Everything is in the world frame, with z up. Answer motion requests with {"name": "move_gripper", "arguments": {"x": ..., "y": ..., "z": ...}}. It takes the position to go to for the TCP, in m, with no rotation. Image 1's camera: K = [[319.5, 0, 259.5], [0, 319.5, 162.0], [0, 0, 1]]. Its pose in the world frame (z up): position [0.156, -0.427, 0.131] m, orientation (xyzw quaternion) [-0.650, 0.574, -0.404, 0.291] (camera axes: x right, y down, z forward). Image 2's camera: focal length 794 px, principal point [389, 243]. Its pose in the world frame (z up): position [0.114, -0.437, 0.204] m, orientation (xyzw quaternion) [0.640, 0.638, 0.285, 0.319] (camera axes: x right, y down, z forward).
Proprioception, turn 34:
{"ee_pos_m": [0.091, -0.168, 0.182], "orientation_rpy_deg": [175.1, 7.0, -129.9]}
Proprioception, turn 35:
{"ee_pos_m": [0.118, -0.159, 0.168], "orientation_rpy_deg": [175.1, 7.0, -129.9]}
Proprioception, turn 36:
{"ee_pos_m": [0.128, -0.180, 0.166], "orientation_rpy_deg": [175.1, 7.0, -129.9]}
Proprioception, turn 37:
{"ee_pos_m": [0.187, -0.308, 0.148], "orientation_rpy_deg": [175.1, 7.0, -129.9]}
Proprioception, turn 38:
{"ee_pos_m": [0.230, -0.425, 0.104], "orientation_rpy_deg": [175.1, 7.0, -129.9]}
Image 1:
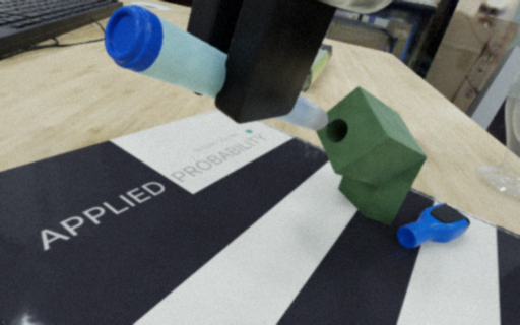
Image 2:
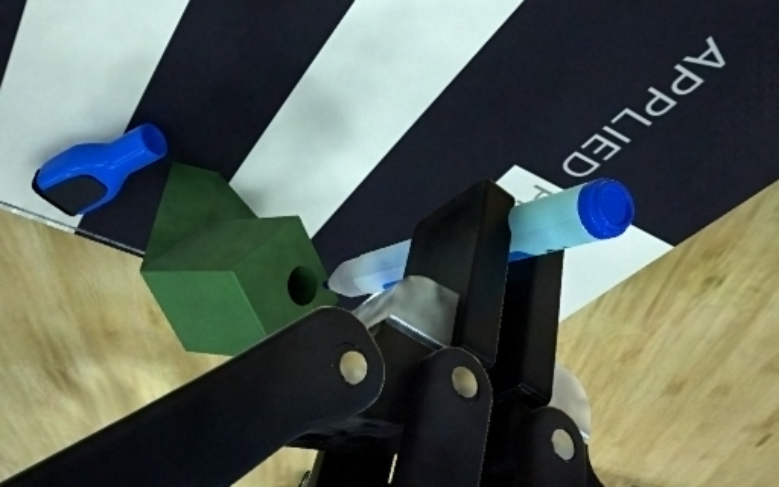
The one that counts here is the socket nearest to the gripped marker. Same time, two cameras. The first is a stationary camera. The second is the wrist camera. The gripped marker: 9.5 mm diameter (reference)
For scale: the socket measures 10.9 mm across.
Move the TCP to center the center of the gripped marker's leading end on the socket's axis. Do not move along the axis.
{"name": "move_gripper", "arguments": {"x": 0.232, "y": -0.423, "z": 0.103}}
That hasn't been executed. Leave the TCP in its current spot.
{"name": "move_gripper", "arguments": {"x": 0.230, "y": -0.425, "z": 0.104}}
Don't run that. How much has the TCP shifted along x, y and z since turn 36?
[0.102, -0.245, -0.062]
